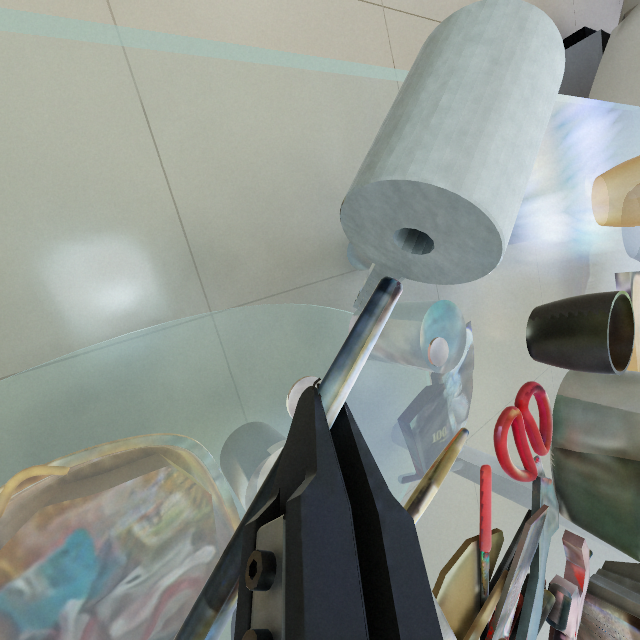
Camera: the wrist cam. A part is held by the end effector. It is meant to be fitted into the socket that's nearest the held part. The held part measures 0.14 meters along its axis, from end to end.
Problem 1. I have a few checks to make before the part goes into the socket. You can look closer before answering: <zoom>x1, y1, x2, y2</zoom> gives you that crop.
<zoom>280, 180, 490, 390</zoom>
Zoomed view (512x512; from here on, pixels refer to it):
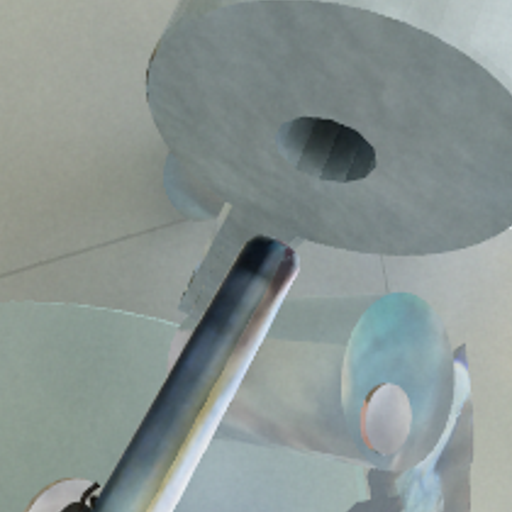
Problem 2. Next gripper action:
Tilt the part's back end 6° right and 16° towards the camera, pivoting on its leading end. Move the part 5.1 mm towards the camera. Then guide it straight in.
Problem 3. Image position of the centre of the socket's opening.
(324, 151)
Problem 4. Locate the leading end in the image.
(279, 241)
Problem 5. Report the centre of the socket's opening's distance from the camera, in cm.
9.1 cm
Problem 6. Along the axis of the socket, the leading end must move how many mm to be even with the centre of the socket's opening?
9.9 mm
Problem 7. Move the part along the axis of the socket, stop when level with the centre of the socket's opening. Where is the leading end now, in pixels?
(309, 171)
